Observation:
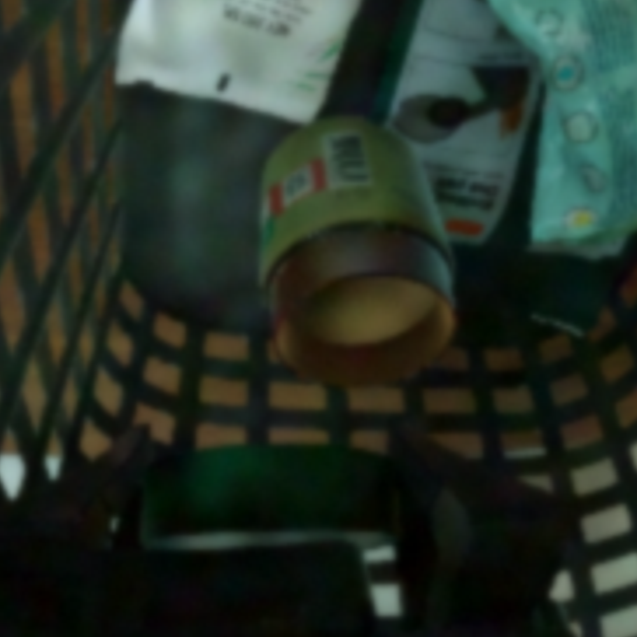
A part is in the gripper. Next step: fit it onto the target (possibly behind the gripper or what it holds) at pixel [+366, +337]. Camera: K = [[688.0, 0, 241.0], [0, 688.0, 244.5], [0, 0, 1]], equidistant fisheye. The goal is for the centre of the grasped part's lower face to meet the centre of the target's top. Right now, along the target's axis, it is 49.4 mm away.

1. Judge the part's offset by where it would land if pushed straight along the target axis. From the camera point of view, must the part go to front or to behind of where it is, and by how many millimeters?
To behind, 7 mm

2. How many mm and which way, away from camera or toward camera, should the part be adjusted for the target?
7 mm away from the camera.

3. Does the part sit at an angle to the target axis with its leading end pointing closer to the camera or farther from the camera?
Closer

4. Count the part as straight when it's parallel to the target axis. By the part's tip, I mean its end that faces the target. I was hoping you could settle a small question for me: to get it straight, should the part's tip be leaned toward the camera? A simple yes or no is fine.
No

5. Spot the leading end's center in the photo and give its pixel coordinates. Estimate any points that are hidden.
(269, 474)

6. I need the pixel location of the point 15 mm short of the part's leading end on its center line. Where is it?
(270, 529)

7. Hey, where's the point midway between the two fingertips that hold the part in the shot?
(270, 445)

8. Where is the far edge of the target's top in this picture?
(365, 390)

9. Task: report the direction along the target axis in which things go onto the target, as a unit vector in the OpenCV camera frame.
[0.01, -0.69, 0.72]

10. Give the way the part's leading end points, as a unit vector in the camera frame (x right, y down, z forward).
[-0.01, -0.85, 0.53]

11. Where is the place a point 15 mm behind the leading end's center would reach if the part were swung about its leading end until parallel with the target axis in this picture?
(270, 525)

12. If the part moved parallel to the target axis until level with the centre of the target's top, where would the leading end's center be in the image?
(267, 332)
